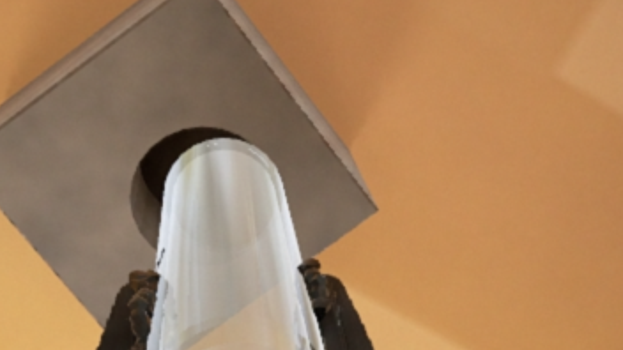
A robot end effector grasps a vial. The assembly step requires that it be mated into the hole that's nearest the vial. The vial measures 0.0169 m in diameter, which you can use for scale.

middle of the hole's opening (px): [203, 197]
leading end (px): [223, 193]
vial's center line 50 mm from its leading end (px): [232, 326]
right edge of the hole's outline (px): [276, 195]
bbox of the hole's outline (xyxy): [129, 126, 276, 266]
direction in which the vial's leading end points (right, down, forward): [-0.08, -0.23, 0.97]
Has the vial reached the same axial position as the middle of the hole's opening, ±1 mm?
yes
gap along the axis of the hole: 0.2 mm
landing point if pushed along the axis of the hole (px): [223, 193]
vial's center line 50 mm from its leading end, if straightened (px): [231, 328]
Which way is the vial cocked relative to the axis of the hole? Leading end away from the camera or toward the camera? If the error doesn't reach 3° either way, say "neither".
neither
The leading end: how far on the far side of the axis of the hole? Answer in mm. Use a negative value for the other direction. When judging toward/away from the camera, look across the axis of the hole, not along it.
-0.5
